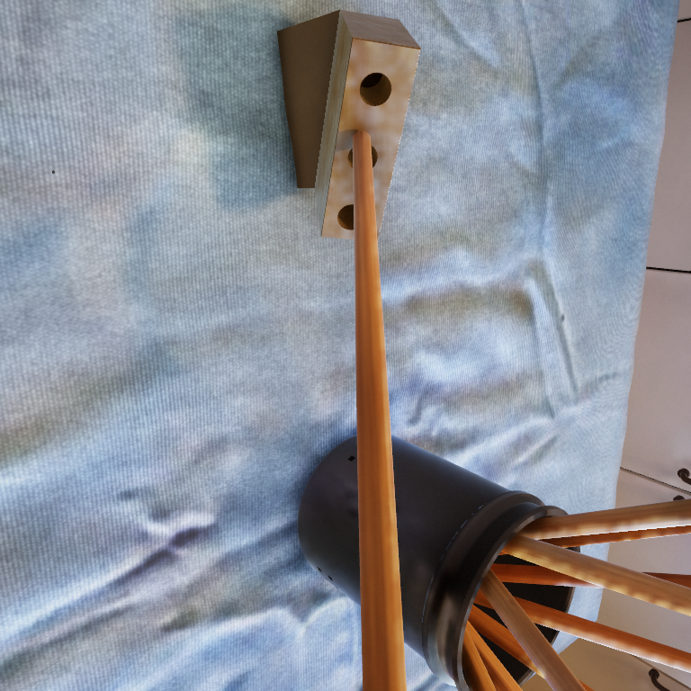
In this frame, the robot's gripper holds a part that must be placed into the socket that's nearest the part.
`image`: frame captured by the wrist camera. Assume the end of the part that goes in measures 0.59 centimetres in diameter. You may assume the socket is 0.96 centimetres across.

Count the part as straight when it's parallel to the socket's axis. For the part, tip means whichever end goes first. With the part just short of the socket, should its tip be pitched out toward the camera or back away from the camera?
Back away from the camera

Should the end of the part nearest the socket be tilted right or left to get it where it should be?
left

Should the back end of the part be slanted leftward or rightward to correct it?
It should be slanted rightward.

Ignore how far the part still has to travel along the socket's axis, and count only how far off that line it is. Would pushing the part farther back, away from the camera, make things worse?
No
